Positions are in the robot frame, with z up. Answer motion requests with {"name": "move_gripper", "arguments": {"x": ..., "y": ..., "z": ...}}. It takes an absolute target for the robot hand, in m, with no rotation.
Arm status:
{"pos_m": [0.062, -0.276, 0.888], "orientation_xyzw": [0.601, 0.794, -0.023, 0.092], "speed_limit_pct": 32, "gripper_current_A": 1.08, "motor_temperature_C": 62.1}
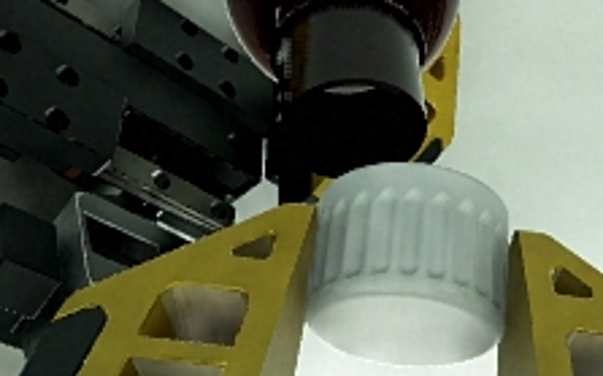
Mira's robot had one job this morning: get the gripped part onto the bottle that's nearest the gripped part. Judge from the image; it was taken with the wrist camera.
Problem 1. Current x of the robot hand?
0.062 m
